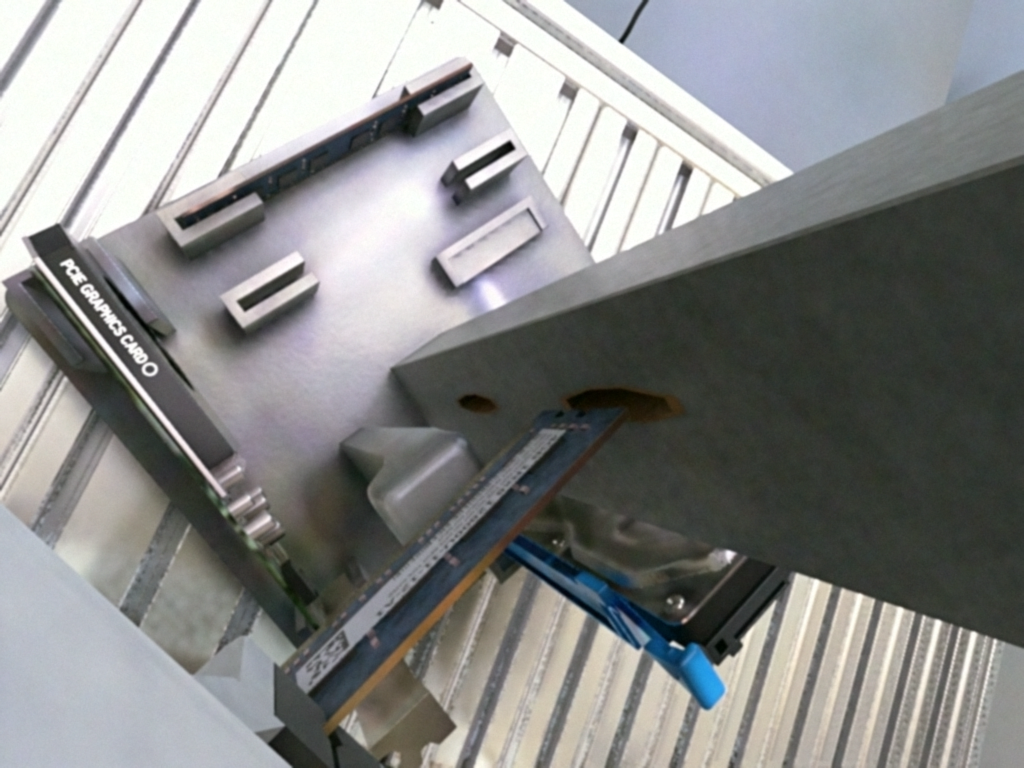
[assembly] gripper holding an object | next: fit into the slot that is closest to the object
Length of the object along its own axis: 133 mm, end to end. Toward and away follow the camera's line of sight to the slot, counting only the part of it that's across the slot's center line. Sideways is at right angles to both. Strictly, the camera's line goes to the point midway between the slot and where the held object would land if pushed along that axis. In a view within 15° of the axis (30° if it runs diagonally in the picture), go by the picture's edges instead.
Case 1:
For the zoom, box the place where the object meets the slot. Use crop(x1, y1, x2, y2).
crop(230, 138, 860, 768)
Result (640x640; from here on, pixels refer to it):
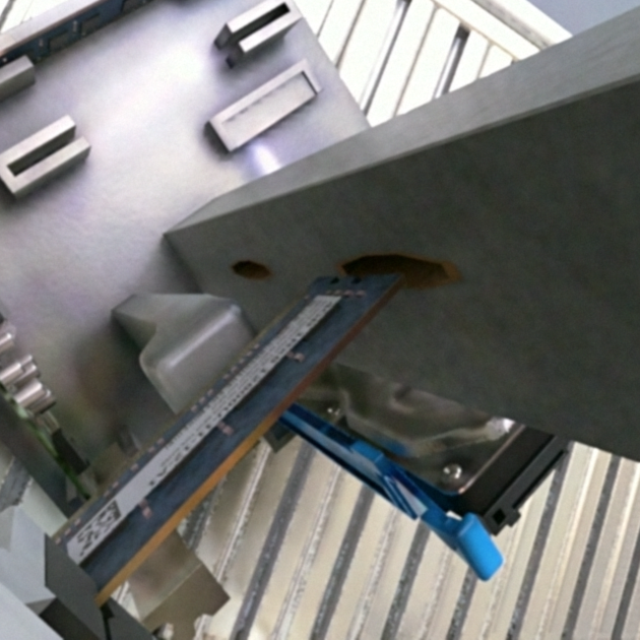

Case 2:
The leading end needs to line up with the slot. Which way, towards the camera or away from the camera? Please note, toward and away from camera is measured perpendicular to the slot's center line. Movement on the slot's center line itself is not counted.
towards

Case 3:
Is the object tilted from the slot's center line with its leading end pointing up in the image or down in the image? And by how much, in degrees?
up, 5°

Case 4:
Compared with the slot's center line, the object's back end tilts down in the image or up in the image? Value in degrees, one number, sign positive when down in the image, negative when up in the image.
5

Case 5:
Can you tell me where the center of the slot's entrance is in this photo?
(387,270)

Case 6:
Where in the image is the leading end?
(357,278)

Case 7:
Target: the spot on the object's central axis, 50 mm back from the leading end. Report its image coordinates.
(139,497)

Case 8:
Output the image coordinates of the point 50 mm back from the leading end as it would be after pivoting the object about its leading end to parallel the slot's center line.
(120,473)
